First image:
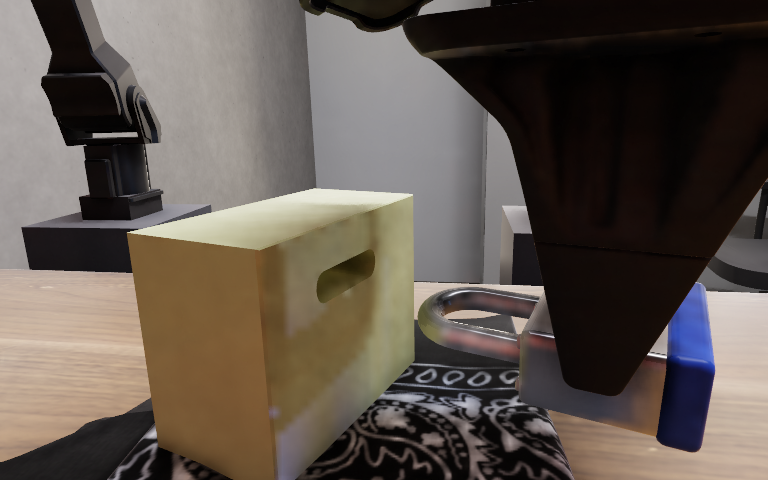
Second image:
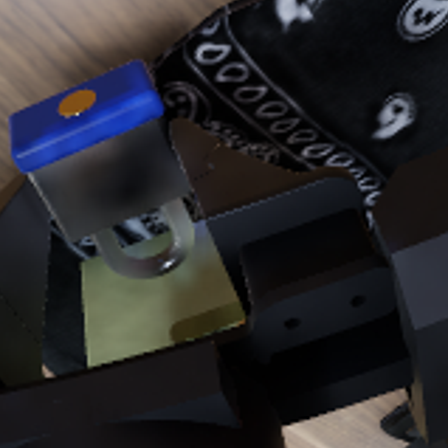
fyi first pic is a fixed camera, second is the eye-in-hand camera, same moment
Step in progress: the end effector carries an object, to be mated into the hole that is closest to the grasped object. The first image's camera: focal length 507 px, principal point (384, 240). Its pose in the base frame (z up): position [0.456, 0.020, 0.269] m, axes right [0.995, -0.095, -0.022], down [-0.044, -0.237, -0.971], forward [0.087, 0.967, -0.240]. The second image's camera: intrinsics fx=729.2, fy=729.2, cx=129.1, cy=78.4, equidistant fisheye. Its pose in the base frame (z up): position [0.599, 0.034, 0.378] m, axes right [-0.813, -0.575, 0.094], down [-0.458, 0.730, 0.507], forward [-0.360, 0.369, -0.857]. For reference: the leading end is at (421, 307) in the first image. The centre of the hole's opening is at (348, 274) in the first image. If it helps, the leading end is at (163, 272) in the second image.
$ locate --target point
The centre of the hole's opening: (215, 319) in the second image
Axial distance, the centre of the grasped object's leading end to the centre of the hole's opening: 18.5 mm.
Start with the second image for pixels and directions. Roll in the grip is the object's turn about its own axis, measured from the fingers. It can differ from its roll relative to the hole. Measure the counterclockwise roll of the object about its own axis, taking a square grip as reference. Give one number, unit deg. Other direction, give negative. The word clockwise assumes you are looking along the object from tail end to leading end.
8
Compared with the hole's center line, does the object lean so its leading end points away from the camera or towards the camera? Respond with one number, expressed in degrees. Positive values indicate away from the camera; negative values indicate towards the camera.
0
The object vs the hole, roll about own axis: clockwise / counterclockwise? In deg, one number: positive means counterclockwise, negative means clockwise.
6
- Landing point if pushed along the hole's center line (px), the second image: (181, 305)
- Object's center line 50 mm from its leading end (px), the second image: (105, 159)
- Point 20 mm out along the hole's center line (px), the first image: (411, 283)
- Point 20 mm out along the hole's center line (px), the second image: (196, 282)
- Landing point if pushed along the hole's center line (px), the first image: (366, 298)
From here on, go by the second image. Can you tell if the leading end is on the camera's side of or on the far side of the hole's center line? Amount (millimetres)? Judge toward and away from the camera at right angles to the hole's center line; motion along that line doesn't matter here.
Far side, 13 mm
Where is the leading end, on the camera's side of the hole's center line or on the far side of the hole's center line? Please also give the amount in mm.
Far side, 13 mm
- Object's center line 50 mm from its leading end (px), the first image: (607, 341)
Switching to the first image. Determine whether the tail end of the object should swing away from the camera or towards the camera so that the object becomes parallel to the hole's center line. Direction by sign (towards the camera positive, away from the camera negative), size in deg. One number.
0
